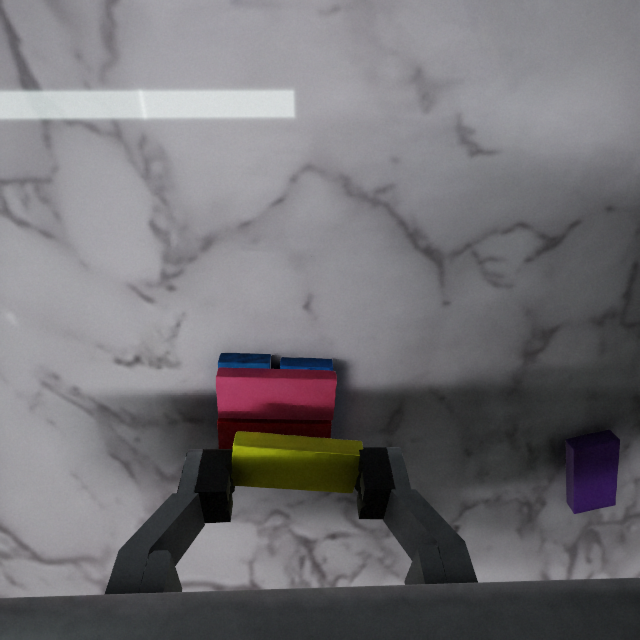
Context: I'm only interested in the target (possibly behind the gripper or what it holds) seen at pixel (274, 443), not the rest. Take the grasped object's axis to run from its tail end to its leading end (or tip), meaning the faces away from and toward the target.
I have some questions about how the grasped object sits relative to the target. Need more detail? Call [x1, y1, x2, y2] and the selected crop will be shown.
[160, 250, 490, 580]
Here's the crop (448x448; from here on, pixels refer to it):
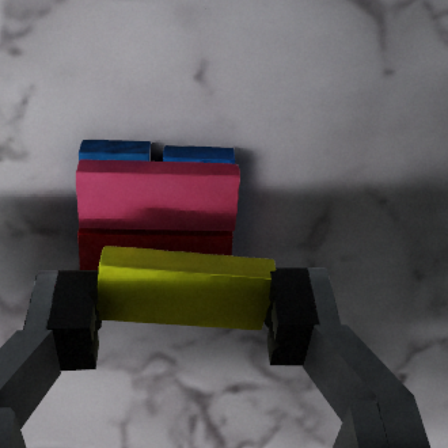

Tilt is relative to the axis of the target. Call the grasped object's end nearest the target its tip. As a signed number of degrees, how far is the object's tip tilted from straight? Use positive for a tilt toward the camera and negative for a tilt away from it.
+3.7°

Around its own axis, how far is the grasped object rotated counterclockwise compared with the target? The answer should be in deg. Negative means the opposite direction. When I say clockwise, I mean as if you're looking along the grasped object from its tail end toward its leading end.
-6.3

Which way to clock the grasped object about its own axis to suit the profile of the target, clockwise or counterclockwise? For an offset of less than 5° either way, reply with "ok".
counterclockwise

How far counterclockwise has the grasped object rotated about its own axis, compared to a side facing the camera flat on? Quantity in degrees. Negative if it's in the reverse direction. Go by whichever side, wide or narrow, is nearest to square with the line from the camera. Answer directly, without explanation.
-8.5

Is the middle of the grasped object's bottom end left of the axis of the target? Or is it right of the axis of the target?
right

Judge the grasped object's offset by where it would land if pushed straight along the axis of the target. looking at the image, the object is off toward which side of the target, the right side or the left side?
the right side

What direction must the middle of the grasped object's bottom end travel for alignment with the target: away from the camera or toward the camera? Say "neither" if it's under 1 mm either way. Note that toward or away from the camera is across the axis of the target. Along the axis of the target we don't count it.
away

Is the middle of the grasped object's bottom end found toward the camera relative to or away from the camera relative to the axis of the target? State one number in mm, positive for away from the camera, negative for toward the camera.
-8.4

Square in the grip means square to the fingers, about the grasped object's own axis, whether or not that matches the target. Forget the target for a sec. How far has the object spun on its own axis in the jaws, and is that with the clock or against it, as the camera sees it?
7.1 degrees with the clock

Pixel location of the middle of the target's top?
(155, 262)

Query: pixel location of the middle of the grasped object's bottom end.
(184, 278)

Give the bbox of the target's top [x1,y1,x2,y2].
[76, 233, 234, 288]

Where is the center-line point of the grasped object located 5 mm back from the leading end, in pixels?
(185, 294)

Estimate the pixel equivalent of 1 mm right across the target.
3.5

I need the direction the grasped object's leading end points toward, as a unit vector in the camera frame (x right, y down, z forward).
[-0.06, -0.52, 0.85]

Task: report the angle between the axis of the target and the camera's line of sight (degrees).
43.6°

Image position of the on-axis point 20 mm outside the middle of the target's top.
(151, 318)

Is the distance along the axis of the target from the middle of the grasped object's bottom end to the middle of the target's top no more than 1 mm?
no

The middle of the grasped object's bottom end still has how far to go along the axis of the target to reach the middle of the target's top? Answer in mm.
14.4 mm

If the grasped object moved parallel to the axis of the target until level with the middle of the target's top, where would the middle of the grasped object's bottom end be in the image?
(185, 240)

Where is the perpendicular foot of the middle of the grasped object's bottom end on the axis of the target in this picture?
(152, 301)
